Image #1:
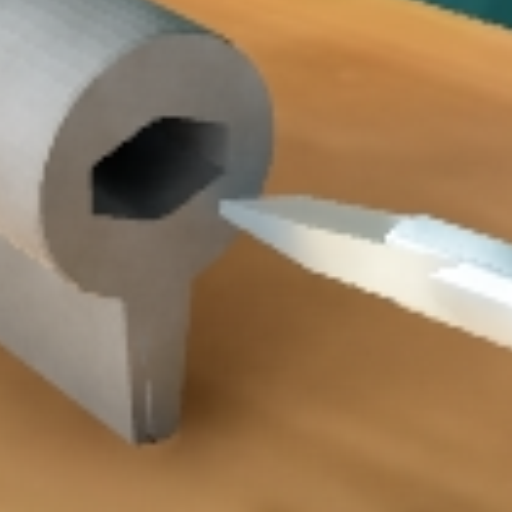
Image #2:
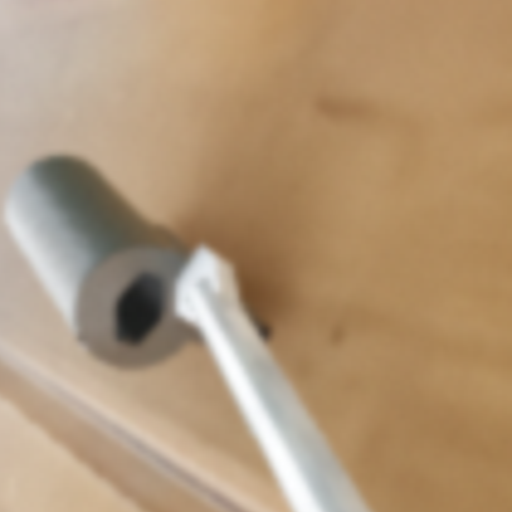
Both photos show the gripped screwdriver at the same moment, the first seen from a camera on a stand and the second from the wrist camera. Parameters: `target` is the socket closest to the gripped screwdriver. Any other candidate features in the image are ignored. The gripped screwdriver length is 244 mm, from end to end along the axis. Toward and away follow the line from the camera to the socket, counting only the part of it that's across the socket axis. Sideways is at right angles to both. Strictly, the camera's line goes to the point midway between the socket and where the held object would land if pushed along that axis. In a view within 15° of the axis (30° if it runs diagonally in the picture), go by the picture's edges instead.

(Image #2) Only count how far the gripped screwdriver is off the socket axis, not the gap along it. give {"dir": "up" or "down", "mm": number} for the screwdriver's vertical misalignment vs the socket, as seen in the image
{"dir": "up", "mm": 6}
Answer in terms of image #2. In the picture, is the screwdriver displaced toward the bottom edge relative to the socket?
No
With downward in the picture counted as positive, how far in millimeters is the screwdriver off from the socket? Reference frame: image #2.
-6 mm
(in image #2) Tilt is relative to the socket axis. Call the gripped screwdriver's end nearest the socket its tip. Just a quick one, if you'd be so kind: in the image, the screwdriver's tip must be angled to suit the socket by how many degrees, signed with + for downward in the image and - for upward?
-3°
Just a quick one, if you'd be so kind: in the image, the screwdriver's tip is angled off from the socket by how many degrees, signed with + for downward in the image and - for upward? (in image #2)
+3°
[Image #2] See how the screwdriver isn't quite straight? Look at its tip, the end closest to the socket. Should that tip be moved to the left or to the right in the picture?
Left
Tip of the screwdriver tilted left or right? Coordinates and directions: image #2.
Right
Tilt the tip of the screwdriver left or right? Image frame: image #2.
Left
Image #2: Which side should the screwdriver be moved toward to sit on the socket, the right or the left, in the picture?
left
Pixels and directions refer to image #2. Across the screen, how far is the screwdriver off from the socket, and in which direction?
8 mm to the right
